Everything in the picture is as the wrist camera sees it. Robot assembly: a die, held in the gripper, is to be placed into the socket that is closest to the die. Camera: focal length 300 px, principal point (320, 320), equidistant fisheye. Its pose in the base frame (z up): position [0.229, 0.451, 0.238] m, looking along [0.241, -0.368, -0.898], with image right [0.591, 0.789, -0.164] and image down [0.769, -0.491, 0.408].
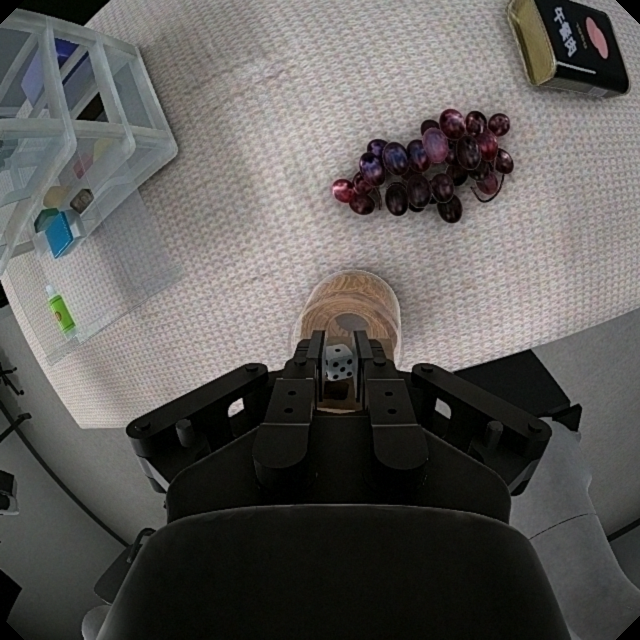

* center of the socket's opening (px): (333, 390)
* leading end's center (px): (337, 373)
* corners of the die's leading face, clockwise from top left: (321, 369), (344, 364), (354, 378), (329, 383)
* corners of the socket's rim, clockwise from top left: (321, 380), (349, 382), (346, 400), (316, 398)
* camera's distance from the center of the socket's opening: 16.5 cm
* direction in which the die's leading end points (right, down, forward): [0.02, 0.91, 0.42]
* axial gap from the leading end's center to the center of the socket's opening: 4.5 mm
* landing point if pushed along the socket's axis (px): (337, 380)
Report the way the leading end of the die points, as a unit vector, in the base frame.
[0.81, -0.58, -0.01]
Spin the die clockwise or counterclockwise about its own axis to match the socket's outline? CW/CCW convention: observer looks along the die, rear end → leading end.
clockwise
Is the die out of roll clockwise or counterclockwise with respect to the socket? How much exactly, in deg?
counterclockwise, 27 degrees
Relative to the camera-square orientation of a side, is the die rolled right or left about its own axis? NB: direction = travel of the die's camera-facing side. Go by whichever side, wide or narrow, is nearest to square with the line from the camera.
right
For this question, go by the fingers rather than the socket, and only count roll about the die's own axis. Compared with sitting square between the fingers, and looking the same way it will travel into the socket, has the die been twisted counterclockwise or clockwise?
counterclockwise
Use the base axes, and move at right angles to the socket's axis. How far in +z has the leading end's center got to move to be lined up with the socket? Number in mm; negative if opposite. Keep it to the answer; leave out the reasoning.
9.7
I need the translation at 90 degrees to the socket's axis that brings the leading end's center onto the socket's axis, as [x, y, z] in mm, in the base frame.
[-0.6, -0.9, 9.7]
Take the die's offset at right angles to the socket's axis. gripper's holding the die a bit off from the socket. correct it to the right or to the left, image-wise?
to the left
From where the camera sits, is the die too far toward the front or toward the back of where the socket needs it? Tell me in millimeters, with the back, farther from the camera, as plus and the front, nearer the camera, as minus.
+9.5 mm
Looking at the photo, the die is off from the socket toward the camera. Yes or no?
No
